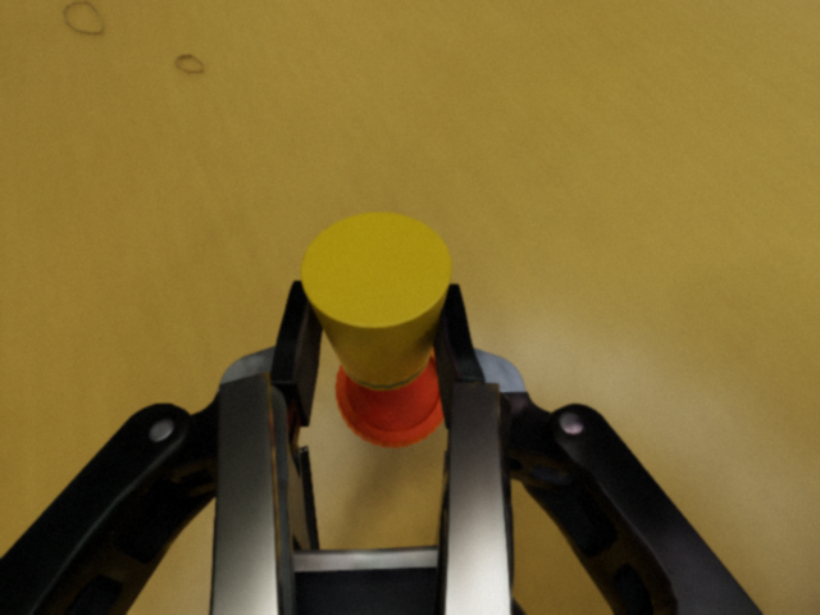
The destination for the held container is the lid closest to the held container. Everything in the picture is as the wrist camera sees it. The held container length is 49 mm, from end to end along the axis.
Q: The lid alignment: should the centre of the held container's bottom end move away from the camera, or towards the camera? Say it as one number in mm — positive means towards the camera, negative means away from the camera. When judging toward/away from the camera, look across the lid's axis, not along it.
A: 7.1
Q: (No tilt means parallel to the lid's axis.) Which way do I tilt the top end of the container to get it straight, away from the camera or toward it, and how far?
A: Toward the camera, 7 degrees
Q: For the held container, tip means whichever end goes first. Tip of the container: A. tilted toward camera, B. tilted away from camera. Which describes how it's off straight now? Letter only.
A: A
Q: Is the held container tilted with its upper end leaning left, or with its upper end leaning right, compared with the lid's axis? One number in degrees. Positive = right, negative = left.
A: 0
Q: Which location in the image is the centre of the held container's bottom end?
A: (384, 348)
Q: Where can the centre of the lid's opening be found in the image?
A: (393, 382)
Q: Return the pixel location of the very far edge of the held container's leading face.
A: (382, 310)
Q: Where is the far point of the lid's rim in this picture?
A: (390, 338)
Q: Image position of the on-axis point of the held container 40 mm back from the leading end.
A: (378, 283)
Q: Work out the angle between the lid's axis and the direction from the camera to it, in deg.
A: 17°
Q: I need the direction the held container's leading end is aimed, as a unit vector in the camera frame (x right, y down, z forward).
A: [0.00, 0.57, 0.82]
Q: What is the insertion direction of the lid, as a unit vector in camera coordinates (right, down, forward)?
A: [-0.02, 0.46, 0.89]
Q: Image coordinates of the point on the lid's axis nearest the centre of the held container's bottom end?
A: (393, 365)
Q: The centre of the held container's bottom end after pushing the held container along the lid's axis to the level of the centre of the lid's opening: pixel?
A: (386, 366)
